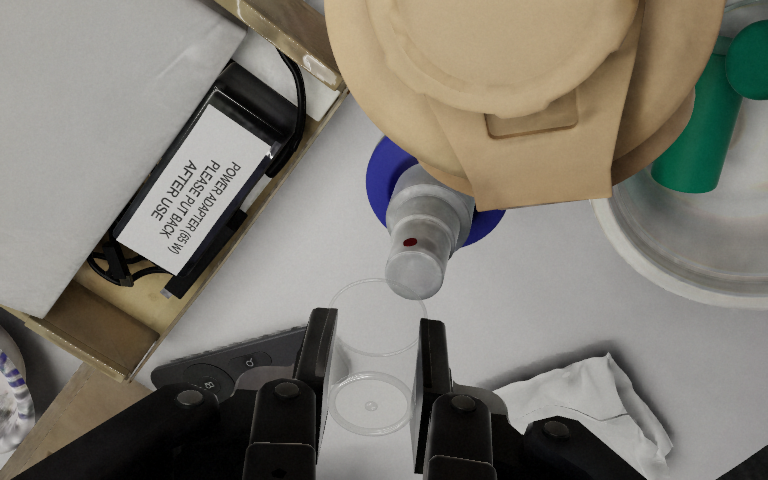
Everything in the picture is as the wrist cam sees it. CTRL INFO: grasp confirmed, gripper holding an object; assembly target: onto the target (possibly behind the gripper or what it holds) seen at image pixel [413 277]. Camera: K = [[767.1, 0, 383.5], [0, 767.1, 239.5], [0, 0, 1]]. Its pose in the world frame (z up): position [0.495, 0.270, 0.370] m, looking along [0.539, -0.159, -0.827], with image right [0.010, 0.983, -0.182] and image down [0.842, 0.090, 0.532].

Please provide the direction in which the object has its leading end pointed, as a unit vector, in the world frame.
[-0.02, -0.14, -0.99]
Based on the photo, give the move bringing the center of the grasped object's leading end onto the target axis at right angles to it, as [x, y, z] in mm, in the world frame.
[-1.6, 7.2, 0.0]
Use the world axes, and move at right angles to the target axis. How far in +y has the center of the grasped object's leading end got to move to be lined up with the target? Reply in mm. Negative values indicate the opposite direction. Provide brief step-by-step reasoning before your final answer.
Move right ≈ 6.7 mm, along [0.22, 0.98, 0.00]
Move away from the camera ≈ -3.1 mm, along [0.98, -0.22, 0.00]
y: 6.7 × 0.98 + -3.1 × -0.22 = 7.2 mm
So: 7.2
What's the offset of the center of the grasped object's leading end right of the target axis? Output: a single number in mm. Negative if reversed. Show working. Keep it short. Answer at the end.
Leading end at (377, 317), target at (413, 277)
Gap along the axis ≈ 18.4 mm
Pushed straight on, it lands at (389, 279)
Its miss has a component of 22.9 px left
Scale that way ≈ 3.43 px/mm
Offset = 22.9 / 3.43 = 6.7 mm
So: -6.7
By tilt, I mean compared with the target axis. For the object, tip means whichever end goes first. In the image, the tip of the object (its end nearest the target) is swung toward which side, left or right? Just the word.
left
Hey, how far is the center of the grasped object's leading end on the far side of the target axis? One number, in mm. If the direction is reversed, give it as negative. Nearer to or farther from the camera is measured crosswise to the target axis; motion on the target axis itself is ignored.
3.1
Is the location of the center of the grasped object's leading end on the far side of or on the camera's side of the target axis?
far side
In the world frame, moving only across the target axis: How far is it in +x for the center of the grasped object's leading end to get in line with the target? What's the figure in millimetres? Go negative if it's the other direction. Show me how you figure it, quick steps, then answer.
Move right ≈ 6.7 mm, along [0.22, 0.98, 0.00]
Move away from the camera ≈ -3.1 mm, along [0.98, -0.22, 0.00]
x: 6.7 × 0.22 + -3.1 × 0.98 = -1.6 mm
So: -1.6
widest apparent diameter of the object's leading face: 101 px
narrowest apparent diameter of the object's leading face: 78 px
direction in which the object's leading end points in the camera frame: [0.04, -0.55, 0.83]
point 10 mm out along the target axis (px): (408, 297)
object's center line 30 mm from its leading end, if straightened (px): (353, 394)
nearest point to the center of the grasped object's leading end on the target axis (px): (403, 316)
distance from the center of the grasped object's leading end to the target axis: 7.4 mm
